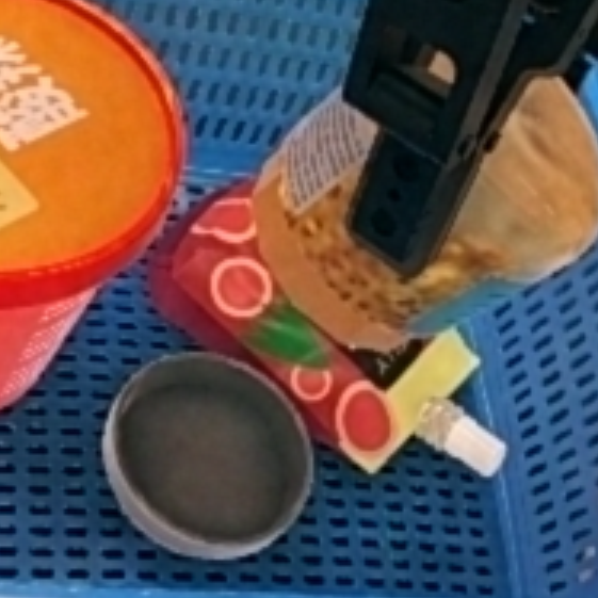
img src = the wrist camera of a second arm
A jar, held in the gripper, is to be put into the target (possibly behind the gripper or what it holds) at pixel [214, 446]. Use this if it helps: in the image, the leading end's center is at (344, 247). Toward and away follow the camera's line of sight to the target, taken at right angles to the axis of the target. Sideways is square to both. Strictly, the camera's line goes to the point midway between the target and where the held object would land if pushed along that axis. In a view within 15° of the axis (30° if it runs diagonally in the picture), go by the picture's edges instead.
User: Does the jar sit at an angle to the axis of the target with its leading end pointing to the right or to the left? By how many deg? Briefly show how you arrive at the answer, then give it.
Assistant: Leading end at (344, 247)
50 mm back along its center line: (462, 163)
If it were straight, that would be at (419, 139)
The difference has a component of 50.0 px to the right
At about 4.17 px/mm, that's 50.0 / 4.17 = 12.0 mm
Its top leans asin(12.0 / 50) = 14° that way, so its leading end points to the left
Answer: Left, 14°
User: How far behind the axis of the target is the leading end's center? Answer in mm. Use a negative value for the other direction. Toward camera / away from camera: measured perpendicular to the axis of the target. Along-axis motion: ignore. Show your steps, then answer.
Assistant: Leading end at (344, 247), target at (214, 446)
Gap along the axis ≈ 79.7 mm
Pushed straight in, it lands at (254, 377)
Its miss has a component of 78.4 px away from the viewer
Scale that way ≈ 2.49 px/mm
Offset = 78.4 / 2.49 = 31.5 mm
Answer: +31.5
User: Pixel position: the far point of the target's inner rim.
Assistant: (261, 380)
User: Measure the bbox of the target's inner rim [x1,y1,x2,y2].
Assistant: [118, 359, 306, 539]
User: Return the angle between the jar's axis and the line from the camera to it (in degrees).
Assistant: 49°
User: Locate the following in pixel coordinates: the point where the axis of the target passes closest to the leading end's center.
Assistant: (303, 323)
